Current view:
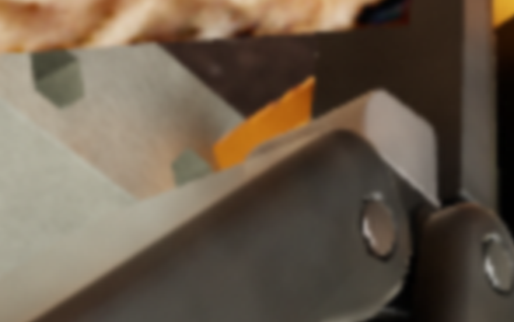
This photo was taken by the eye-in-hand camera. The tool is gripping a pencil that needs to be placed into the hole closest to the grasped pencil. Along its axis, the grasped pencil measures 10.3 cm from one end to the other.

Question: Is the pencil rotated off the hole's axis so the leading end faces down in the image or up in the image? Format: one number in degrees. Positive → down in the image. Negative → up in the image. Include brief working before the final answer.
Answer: Leading end at (232, 163)
10 mm back along its center line: (293, 123)
If it were straight, that would be at (294, 135)
The difference has a component of 11.2 px up in the image
At about 7.97 px/mm, that's 11.2 / 7.97 = 1.4 mm
Its back end leans asin(1.4 / 10) = 8° that way, so its leading end points down in the image
=> 8
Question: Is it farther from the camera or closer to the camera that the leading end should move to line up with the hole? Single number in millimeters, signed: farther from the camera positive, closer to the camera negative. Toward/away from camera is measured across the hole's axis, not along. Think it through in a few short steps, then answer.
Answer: Leading end at (232, 163), hole at (194, 182)
Gap along the axis ≈ 2.1 mm
Pushed straight in, it lands at (219, 169)
Its miss has a component of 28.1 px farther from the camera
Scale that way ≈ 4.73 px/mm
Offset = 28.1 / 4.73 = 5.9 mm
=> -5.9
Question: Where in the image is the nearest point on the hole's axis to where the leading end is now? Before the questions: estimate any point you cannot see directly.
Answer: (207, 176)
